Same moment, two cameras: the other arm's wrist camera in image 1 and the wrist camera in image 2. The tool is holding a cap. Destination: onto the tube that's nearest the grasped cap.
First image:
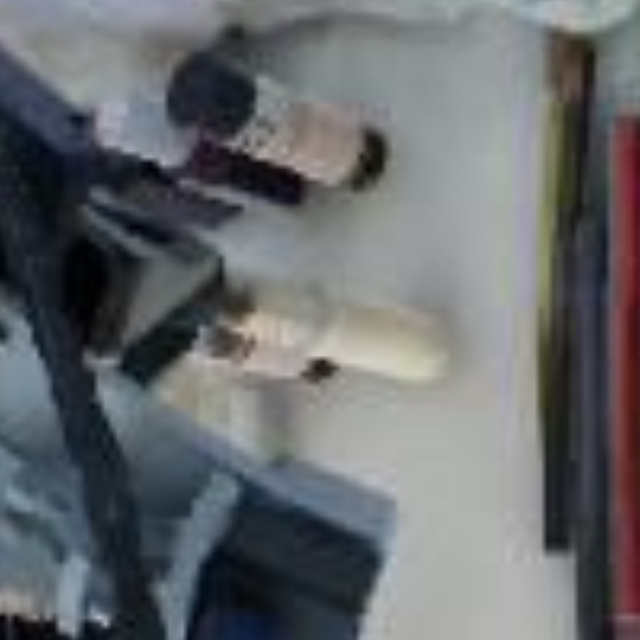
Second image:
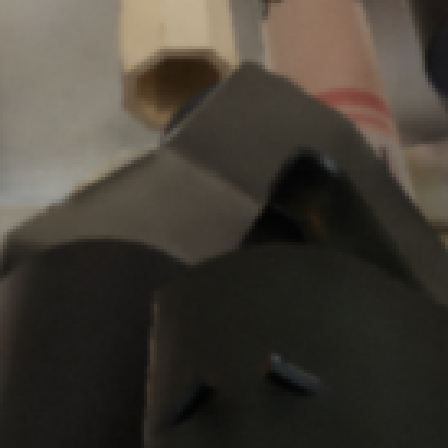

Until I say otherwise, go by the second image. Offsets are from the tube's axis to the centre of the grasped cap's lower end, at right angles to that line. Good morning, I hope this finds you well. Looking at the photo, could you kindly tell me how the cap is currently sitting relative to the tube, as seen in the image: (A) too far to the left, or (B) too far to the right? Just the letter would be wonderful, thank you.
B
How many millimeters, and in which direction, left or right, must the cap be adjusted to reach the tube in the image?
5.6 mm, left
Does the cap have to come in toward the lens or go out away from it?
in
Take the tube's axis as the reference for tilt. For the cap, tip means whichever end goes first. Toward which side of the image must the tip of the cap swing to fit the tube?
Right
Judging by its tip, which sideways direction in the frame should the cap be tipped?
Right
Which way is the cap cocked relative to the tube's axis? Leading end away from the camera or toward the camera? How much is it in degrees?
away, 1°
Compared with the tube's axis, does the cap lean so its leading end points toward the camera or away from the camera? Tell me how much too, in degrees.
away, 1°
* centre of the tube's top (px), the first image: (237, 300)
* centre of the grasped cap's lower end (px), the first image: (208, 288)
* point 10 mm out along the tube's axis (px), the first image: (209, 293)
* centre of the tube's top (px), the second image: (181, 90)
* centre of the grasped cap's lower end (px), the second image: (234, 132)
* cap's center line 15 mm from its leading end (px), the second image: (278, 234)
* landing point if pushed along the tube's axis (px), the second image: (230, 102)
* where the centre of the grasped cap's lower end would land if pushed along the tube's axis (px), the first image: (221, 292)
